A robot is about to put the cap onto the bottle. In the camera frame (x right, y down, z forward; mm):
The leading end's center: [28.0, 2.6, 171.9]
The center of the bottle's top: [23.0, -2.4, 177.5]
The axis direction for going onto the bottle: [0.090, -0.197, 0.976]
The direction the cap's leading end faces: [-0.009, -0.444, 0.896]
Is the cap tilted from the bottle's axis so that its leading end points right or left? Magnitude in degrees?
6 degrees left

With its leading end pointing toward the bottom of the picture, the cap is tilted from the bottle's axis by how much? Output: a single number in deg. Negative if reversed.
-15

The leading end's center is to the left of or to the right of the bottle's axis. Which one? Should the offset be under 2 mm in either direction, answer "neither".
right

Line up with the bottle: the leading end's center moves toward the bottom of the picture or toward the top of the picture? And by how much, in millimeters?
4 mm up
